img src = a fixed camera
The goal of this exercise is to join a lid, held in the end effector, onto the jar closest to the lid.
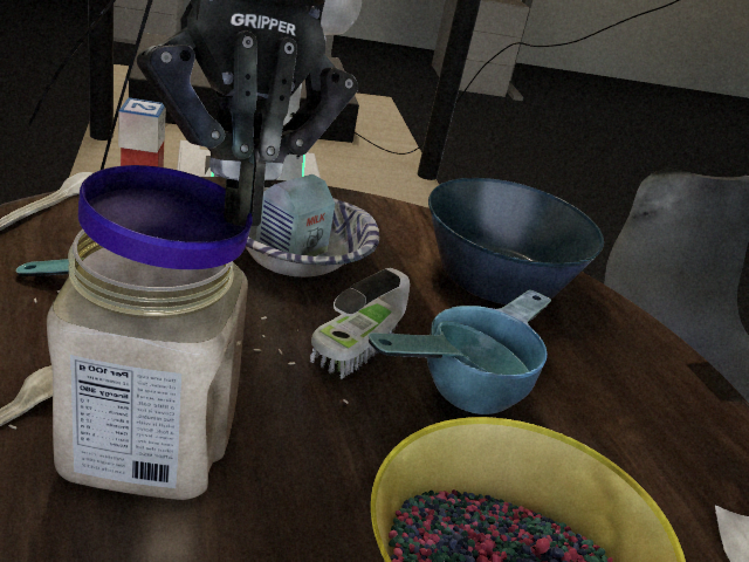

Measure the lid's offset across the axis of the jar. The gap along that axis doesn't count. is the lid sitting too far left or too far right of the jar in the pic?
too far right

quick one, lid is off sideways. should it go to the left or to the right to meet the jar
to the left

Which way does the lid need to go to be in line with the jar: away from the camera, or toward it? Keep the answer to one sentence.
It needs to go toward the camera.

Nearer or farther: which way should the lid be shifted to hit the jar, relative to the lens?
Nearer

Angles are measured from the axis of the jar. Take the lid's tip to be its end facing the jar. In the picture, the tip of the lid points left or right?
left
